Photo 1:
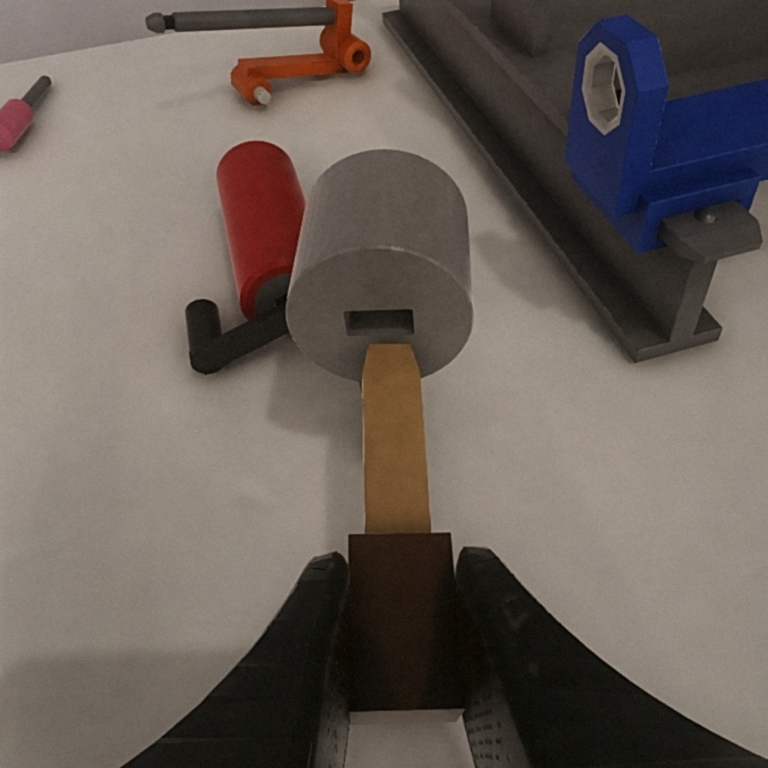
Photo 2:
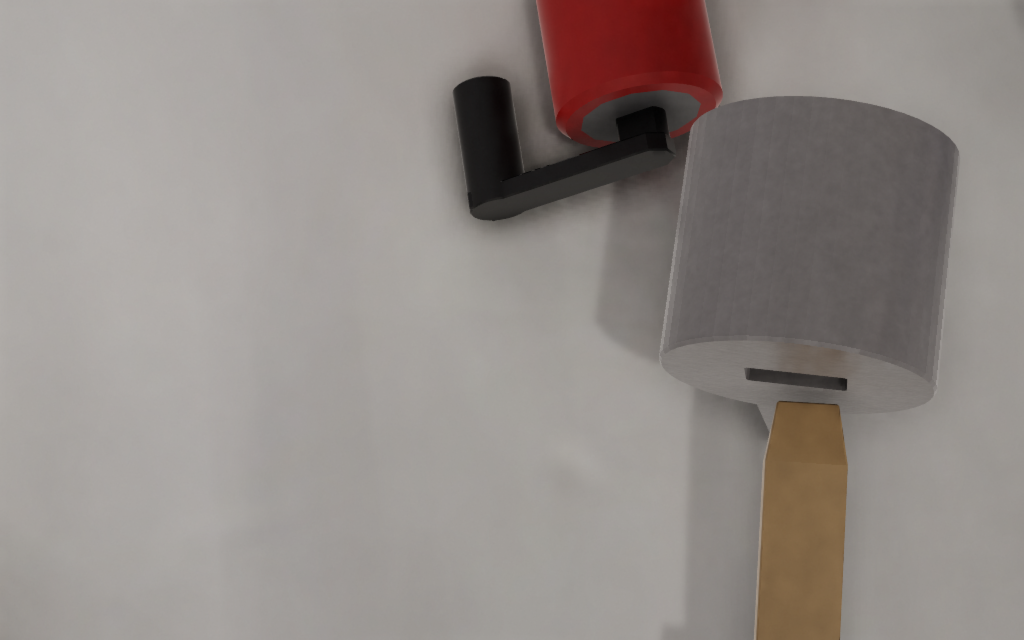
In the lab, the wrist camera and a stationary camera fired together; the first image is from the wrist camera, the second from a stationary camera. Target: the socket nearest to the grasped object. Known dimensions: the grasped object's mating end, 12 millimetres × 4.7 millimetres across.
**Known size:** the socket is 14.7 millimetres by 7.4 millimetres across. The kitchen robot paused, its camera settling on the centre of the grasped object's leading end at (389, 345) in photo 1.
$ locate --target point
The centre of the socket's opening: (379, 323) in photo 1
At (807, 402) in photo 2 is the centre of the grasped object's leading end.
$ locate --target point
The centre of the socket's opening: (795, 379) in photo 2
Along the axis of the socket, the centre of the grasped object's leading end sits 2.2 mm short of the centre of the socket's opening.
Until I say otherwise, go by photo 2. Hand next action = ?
Tilt the grasped object's tail end 4° to the left and 8° nearer to the camera, pivoting on its leading end. Roll it 6° anticlockwise, as seen from its tail end. Shift the grasped object 2 mm to the left and 5 mm nearer to the camera. Then push it straight in.

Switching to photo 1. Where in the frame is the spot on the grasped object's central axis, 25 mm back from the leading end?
(393, 446)

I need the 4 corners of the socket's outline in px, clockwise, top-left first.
(343, 311), (412, 309), (414, 334), (347, 336)

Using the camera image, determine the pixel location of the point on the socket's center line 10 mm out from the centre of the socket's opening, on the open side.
(376, 356)

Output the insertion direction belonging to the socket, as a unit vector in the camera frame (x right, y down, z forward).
[0.04, -0.75, 0.67]

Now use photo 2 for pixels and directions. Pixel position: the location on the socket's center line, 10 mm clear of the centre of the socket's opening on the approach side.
(787, 446)

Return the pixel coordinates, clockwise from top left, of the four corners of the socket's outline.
(744, 367), (847, 378), (846, 391), (746, 380)

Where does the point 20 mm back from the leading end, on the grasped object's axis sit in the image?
(801, 539)

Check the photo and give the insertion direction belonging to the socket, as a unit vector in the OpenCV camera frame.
[0.15, -0.96, 0.25]

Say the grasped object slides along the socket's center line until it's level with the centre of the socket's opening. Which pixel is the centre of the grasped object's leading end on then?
(809, 388)

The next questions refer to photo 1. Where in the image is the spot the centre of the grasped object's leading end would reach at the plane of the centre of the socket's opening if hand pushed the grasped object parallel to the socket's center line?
(389, 338)
